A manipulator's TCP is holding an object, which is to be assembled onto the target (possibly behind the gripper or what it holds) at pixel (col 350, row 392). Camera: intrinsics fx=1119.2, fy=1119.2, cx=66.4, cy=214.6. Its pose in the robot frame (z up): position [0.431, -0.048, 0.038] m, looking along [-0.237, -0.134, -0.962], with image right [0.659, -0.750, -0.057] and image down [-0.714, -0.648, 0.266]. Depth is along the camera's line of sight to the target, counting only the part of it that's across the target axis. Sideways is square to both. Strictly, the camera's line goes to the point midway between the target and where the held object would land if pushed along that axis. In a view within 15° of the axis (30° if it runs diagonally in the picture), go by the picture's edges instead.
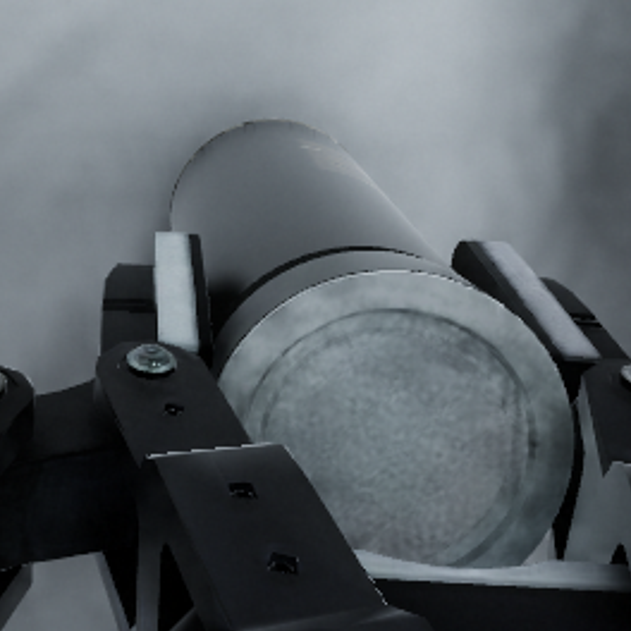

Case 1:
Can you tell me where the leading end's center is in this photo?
(363, 414)
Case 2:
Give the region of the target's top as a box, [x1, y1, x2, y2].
[196, 246, 507, 528]
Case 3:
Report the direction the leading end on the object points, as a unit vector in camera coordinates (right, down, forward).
[0.06, -0.14, 0.99]
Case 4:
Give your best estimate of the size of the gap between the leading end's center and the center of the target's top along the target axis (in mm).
11
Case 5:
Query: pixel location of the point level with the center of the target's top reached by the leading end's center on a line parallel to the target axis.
(346, 378)
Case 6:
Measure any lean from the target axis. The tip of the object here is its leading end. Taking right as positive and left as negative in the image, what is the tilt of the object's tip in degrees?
-3°
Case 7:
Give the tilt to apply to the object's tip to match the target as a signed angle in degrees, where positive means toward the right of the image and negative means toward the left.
+3°
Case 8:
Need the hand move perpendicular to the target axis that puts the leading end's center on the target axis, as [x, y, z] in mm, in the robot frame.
[-1.1, -1.8, 0.0]
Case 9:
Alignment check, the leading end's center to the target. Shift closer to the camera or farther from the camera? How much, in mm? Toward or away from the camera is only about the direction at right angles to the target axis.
2 mm farther
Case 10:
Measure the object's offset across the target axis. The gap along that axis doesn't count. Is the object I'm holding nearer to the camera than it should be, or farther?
It's nearer than it should be.
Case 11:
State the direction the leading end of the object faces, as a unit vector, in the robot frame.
[-0.09, -0.09, -0.99]
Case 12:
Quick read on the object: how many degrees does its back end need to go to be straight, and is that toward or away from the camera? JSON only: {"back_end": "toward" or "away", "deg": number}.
{"back_end": "away", "deg": 7}
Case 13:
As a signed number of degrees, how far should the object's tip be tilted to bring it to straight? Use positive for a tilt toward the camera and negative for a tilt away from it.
+7°
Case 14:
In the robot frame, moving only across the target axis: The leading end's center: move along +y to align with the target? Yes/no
no
